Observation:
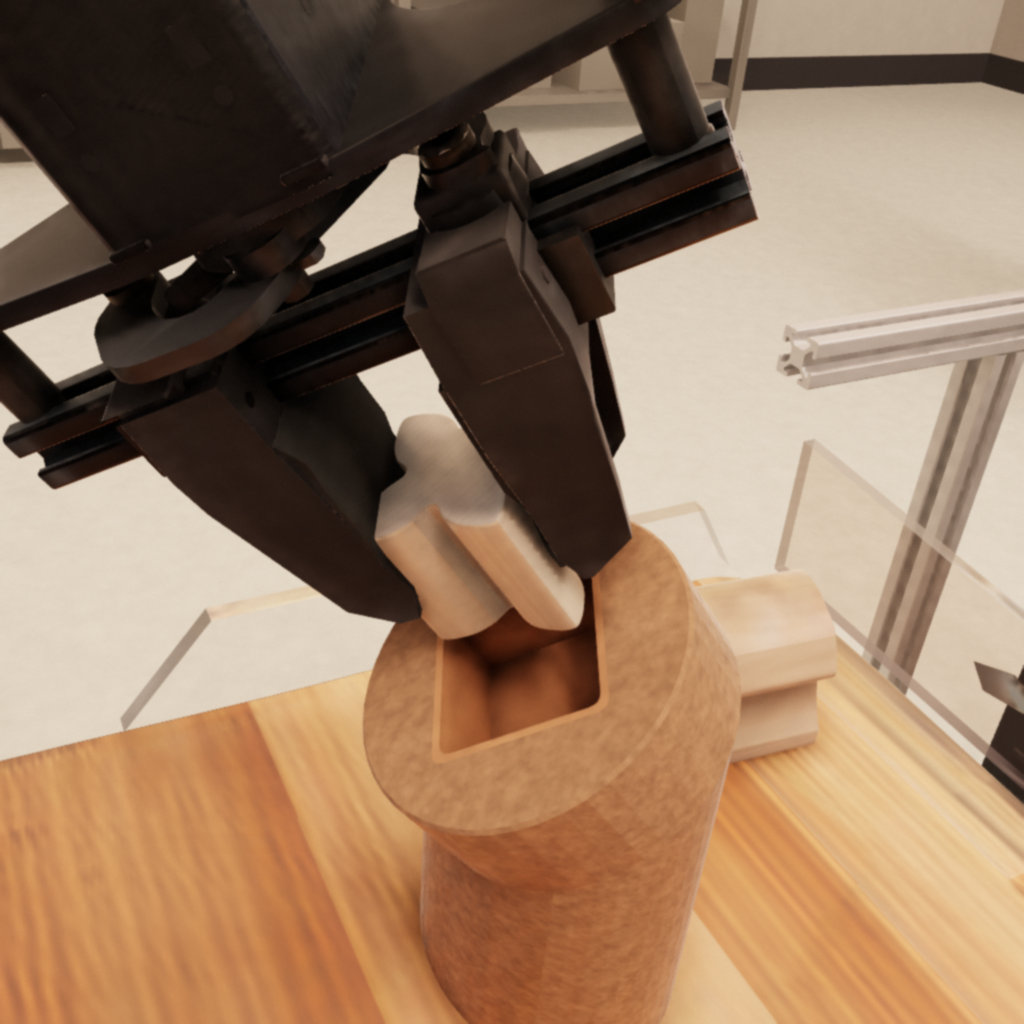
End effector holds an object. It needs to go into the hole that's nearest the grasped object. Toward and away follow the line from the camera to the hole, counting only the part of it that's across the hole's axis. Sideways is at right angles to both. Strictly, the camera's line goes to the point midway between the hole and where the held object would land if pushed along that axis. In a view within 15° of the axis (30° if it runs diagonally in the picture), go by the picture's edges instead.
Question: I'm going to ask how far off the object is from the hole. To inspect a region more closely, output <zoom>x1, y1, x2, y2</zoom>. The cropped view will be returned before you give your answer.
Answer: <zoom>260, 310, 820, 870</zoom>
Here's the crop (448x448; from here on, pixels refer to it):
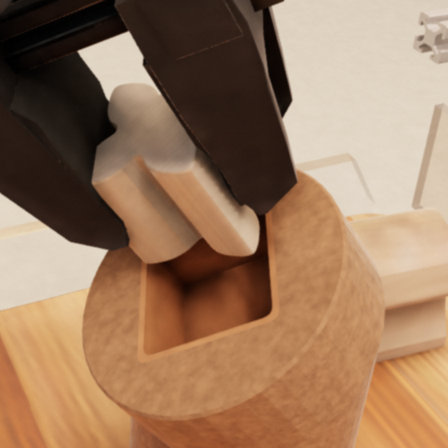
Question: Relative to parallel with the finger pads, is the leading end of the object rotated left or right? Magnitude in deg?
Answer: 1° right
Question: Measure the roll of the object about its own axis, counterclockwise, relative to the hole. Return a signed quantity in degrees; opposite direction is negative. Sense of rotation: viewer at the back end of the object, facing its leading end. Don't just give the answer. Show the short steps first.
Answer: Across its leading end, its midline runs from [159, 213] to [271, 201]
Matched to the hole, that would run from [156, 228] to [272, 185]
So it's rolled about 17° clockwise
Answer: -17
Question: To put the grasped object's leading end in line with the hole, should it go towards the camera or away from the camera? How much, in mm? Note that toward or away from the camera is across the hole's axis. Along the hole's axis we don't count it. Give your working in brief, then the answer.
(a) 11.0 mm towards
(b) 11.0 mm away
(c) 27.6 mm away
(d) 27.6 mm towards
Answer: Leading end at [213, 207], hole at [205, 277]
Gap along the axis ≈ 1.7 mm
Pushed straight in, it lands at [217, 212]
Its miss has a component of 41.3 px away from the camera
Scale that way ≈ 3.74 px/mm
Offset = 41.3 / 3.74 = 11.0 mm
Answer: a
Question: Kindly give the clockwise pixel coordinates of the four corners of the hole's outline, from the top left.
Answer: [145, 246], [263, 201], [275, 313], [143, 357]
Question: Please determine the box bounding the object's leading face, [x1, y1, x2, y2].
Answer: [142, 150, 283, 265]
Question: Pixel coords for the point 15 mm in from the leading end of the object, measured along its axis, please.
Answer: [175, 158]
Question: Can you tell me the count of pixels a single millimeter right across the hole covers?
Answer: 5.6
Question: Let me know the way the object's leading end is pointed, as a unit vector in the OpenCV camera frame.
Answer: [0.46, 0.62, 0.63]
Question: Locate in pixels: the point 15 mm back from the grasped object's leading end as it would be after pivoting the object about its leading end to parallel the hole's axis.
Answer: [174, 158]
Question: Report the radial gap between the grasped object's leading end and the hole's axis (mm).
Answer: 14.5
